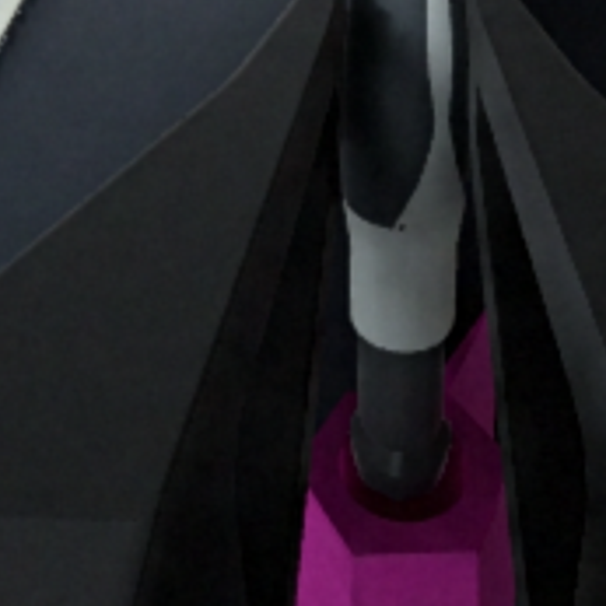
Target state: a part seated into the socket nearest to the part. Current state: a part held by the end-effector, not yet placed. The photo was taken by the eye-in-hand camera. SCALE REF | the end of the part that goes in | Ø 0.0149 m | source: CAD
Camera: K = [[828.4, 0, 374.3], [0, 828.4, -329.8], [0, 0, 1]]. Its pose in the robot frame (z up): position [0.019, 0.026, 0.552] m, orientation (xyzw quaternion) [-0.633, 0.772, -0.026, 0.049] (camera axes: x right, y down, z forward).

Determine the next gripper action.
Swing the part's rear end 4 degrees further from the camera, pivoting on its leading end. Then push it straight in.

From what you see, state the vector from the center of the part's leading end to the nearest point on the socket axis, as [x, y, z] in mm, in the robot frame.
[-0.1, -0.6, 0.2]

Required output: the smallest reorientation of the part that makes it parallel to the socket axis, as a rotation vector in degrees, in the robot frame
[1, 4, 0]

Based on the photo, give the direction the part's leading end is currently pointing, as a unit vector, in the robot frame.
[-0.97, 0.21, -0.07]

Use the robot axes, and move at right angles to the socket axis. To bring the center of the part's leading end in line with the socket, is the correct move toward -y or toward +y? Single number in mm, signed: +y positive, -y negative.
-0.6

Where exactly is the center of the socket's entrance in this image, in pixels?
(404, 462)

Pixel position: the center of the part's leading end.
(400, 455)

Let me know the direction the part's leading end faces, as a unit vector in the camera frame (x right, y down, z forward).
[-0.02, 1.00, -0.03]

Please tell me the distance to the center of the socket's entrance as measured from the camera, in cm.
15.0 cm

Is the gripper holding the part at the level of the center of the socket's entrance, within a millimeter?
yes

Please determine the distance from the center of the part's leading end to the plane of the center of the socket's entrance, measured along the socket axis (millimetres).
0.6

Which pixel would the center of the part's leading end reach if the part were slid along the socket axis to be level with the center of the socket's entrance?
(399, 460)
